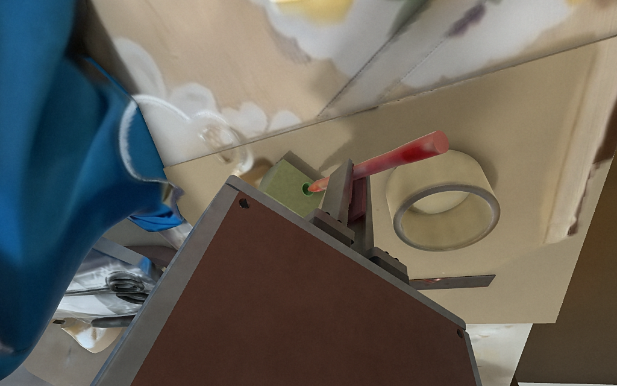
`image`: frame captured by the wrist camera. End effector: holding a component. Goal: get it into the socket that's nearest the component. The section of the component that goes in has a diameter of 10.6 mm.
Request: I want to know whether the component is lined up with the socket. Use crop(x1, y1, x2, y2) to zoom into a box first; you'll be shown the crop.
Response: crop(270, 120, 370, 220)
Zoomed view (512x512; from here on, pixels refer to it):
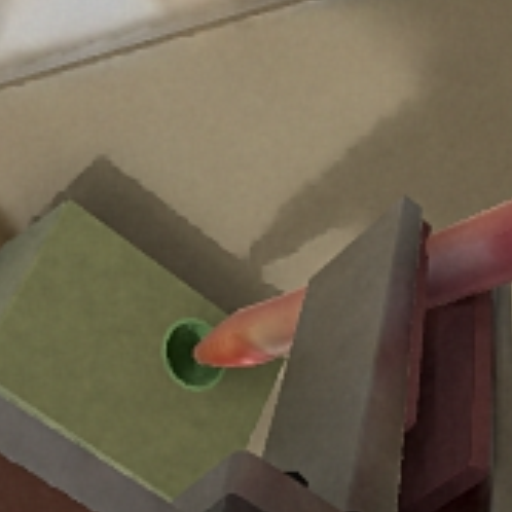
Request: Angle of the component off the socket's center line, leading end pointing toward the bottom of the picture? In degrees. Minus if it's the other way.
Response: -1
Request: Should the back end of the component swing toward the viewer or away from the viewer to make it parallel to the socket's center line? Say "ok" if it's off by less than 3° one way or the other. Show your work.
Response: If it were straight, the component would be seen about 33° from end-on
It's seen about 28° from end-on
Its back end leans 33 - 28 = 5° toward the viewer, so its leading end points away from the viewer
Answer: away
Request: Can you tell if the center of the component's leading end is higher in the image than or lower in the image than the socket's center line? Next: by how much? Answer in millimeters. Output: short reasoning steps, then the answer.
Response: Leading end at (202, 353), socket at (194, 354)
Gap along the axis ≈ 4.3 mm
Pushed straight in, it lands at (192, 358)
Its miss has a component of 2.8 px toward the bottom of the picture
Scale that way ≈ 4.98 px/mm
Offset = 2.8 / 4.98 = 0.6 mm
Answer: lower, 0.6 mm
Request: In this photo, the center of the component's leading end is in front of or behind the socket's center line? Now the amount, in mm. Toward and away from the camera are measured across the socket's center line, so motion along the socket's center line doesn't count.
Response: in front, 0.9 mm
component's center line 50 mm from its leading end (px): (337, 304)
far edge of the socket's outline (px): (219, 343)
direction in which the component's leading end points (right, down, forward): [-0.44, 0.15, 0.89]
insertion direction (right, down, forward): [-0.50, 0.20, 0.84]
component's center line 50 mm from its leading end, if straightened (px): (355, 289)
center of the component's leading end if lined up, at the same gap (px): (205, 349)
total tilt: 6°
